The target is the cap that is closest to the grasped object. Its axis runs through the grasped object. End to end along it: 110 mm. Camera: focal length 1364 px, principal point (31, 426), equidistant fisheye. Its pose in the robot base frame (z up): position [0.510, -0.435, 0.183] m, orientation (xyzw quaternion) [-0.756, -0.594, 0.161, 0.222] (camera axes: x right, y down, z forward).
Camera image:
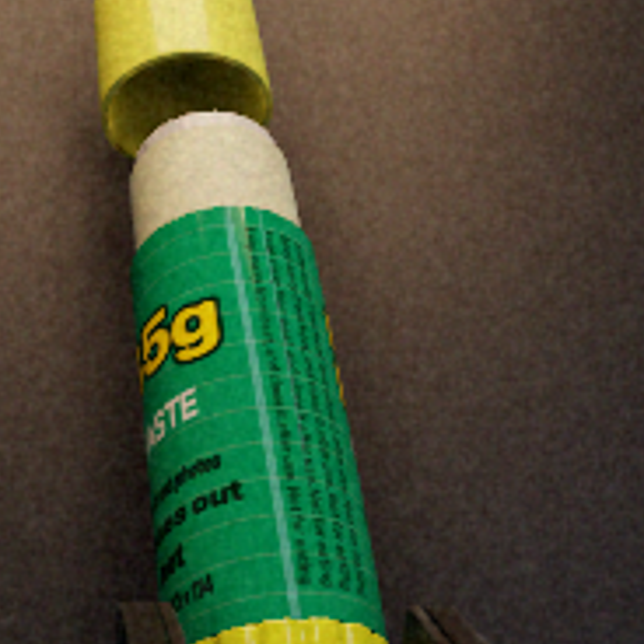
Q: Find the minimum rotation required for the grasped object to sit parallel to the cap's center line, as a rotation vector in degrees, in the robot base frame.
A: [1, 3, 0]

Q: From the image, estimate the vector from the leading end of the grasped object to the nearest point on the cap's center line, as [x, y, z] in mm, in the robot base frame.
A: [-0.6, -2.5, 1.7]

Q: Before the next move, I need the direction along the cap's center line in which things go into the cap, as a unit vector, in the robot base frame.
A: [-0.97, 0.23, 0.00]

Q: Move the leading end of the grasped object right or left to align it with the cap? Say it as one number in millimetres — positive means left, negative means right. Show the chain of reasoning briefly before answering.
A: Leading end at (206, 163), cap at (187, 114)
Gap along the axis ≈ 9.8 mm
Pushed straight in, it lands at (200, 122)
Its miss has a component of 12.3 px right
Scale that way ≈ 5.72 px/mm
Offset = 12.3 / 5.72 = 2.2 mm
=> +2.2

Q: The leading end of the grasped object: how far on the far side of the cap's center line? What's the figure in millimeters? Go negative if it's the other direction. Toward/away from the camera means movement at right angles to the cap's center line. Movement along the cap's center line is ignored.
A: +2.2

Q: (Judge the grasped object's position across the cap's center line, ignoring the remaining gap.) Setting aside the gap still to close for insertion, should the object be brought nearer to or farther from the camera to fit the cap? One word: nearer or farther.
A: nearer

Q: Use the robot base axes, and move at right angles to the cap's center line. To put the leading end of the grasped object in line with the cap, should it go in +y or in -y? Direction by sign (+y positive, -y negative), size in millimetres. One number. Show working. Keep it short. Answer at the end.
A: Move right ≈ -2.1 mm, along [0.22, 0.95, 0.20]
Move away from the camera ≈ -2.2 mm, along [0.04, 0.20, -0.98]
y: -2.1 × 0.95 + -2.2 × 0.2 = -2.4 mm
=> -2.4

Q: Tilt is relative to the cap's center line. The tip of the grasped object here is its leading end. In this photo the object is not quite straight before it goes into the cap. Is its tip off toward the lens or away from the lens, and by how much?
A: Away from the lens, 3°

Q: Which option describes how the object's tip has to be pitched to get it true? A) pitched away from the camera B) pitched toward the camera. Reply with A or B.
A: B

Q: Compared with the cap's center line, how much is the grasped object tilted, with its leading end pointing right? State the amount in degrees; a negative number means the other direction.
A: -1
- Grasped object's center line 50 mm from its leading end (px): (241, 399)
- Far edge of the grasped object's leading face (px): (212, 212)
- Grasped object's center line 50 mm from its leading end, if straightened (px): (237, 410)
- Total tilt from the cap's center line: 3 degrees
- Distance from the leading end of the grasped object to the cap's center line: 3.1 mm
